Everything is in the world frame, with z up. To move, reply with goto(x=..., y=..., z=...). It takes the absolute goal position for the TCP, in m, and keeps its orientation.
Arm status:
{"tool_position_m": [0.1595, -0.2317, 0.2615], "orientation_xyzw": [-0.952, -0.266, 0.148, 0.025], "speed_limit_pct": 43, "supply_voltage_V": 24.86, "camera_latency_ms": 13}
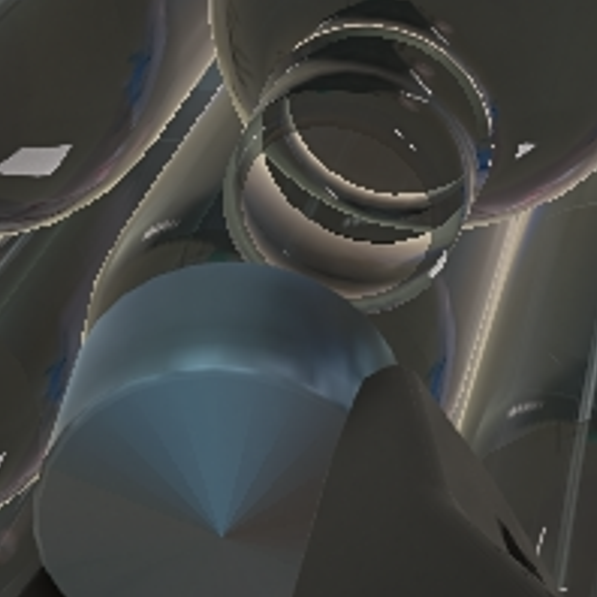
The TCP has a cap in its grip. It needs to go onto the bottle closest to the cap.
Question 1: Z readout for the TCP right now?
0.2615 m
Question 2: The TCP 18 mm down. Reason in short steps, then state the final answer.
Now at [0.1595, -0.2317, 0.2615]
Move by [0.0000, 0.0000, -0.0180]
x: 0.1595 + 0.0000 = 0.1595
y: -0.2317 + 0.0000 = -0.2317
z: 0.2615 - 0.0180 = 0.2435
Final answer: goto(x=0.1595, y=-0.2317, z=0.2435)
